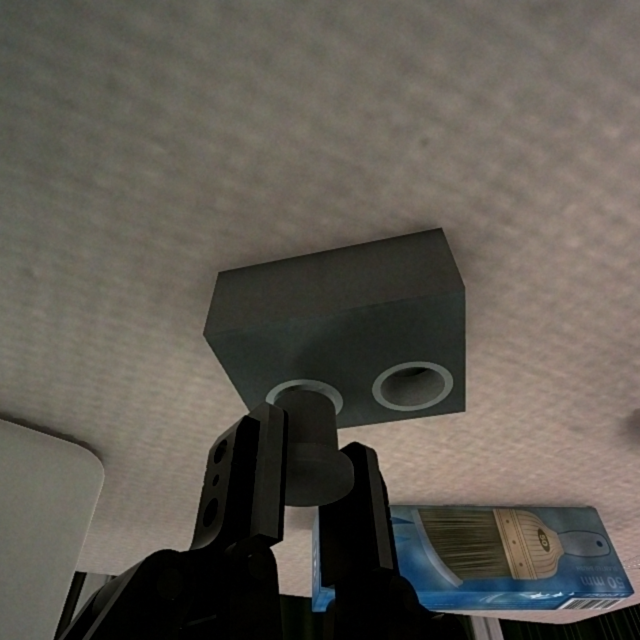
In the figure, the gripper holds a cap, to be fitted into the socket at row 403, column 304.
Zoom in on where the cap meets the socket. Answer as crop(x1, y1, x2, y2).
crop(200, 270, 430, 500)
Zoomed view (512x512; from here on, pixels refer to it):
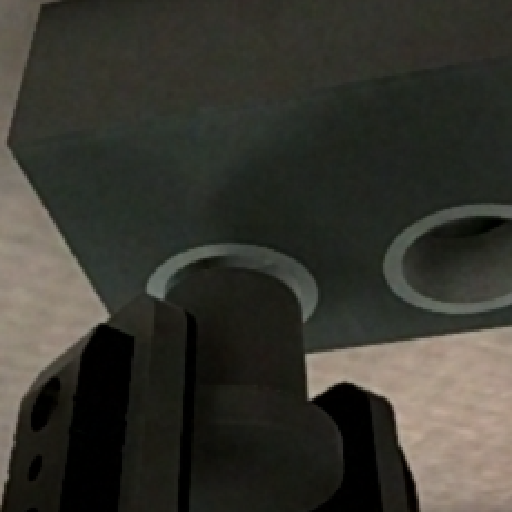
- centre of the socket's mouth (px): [232, 297]
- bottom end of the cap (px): [231, 305]
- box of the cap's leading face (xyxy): [160, 262, 301, 344]
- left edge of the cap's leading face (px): [160, 304]
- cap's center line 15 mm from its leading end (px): [229, 395]
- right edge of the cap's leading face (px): [301, 306]
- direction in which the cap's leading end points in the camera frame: [-0.01, -0.69, 0.72]
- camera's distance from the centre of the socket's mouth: 17.0 cm
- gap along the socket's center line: 12.4 mm
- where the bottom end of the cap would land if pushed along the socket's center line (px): [232, 240]
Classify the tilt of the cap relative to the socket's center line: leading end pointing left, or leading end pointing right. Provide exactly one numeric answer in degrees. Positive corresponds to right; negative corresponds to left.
0
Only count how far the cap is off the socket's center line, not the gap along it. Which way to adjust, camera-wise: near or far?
Far.
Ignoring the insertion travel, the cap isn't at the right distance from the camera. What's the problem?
It's too close to the camera.
